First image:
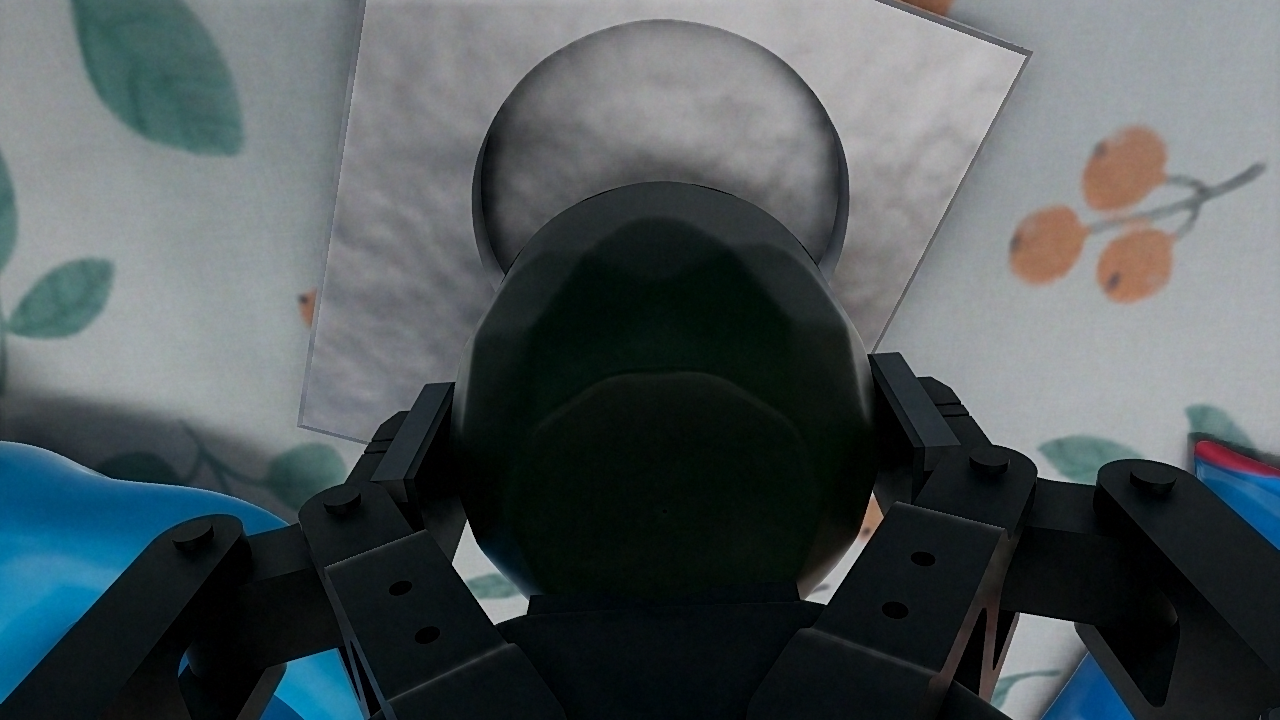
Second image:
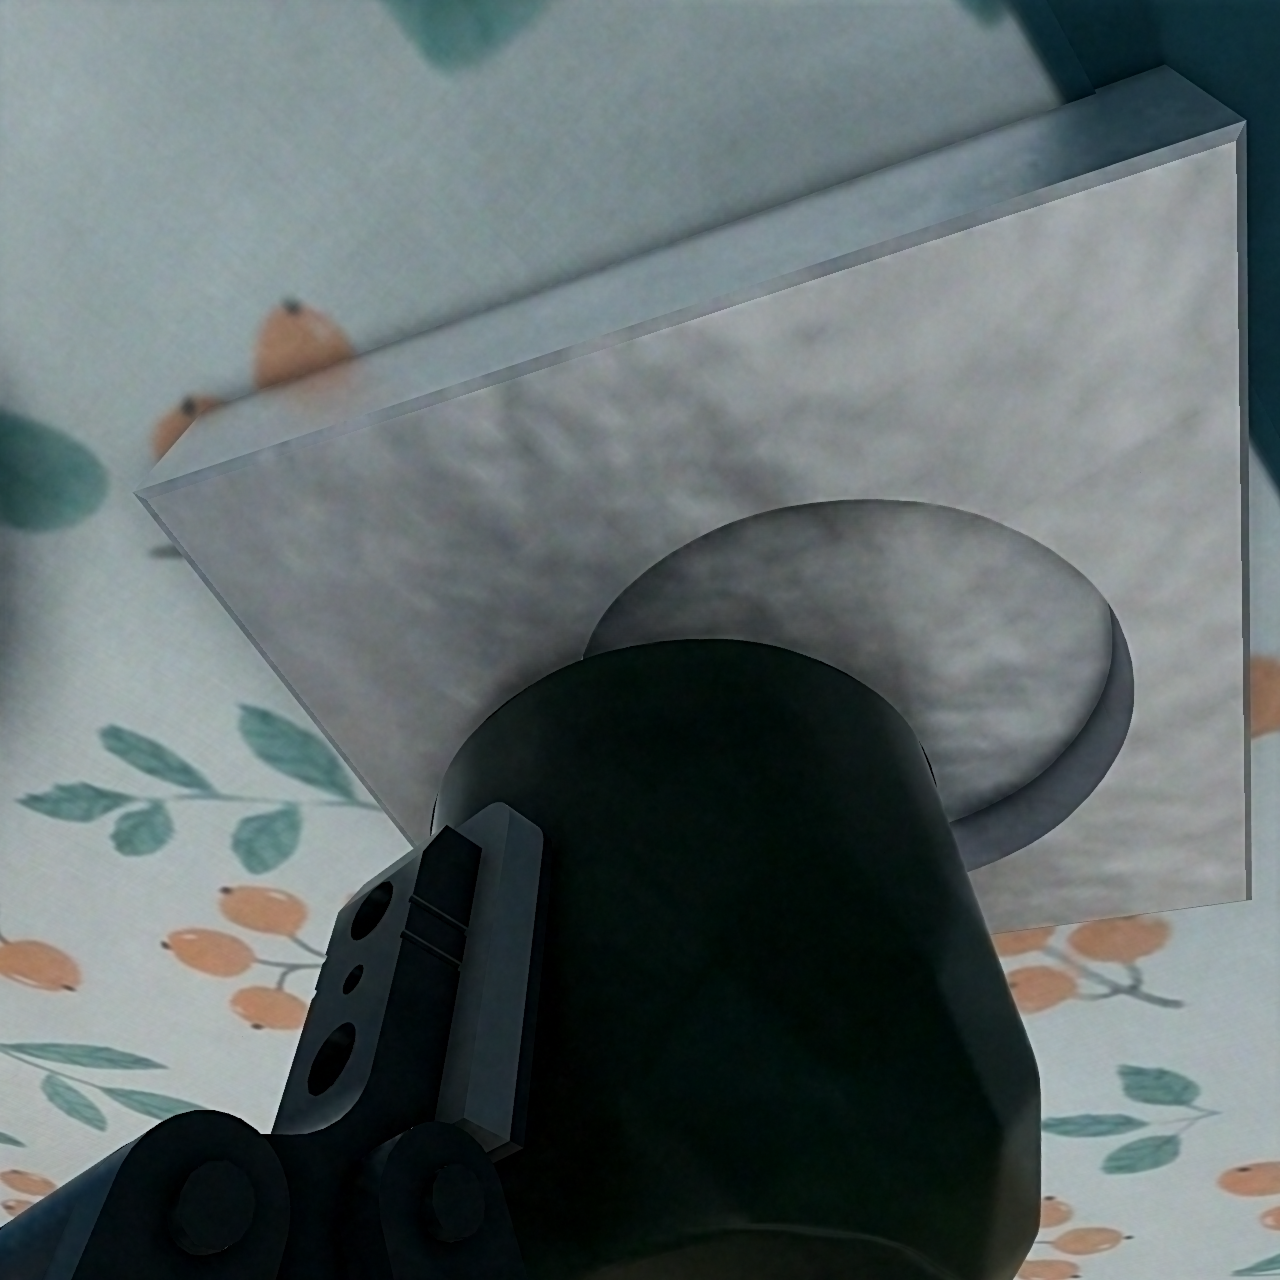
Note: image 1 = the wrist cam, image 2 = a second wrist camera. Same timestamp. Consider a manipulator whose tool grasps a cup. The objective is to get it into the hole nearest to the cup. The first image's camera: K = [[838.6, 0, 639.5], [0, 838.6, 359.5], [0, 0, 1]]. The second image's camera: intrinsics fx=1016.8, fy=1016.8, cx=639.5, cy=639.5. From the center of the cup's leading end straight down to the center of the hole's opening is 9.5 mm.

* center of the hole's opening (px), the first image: [660, 221]
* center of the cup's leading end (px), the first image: [662, 361]
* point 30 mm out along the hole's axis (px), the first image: [663, 278]
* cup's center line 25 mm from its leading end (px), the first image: [663, 403]
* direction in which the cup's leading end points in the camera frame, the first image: [0.03, -0.32, 0.95]
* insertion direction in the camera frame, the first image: [0.01, -0.49, 0.87]
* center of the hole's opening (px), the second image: [842, 730]
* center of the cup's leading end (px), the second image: [686, 851]
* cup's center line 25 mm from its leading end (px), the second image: [703, 985]
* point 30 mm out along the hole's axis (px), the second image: [858, 900]
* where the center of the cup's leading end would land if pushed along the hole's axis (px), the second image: [689, 804]
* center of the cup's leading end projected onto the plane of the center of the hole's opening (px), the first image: [662, 341]
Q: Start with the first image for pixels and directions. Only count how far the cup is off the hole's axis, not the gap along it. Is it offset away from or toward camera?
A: Away
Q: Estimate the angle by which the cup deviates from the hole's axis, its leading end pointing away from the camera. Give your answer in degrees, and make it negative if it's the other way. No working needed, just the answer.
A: 10.8
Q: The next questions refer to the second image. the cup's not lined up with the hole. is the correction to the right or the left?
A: to the right
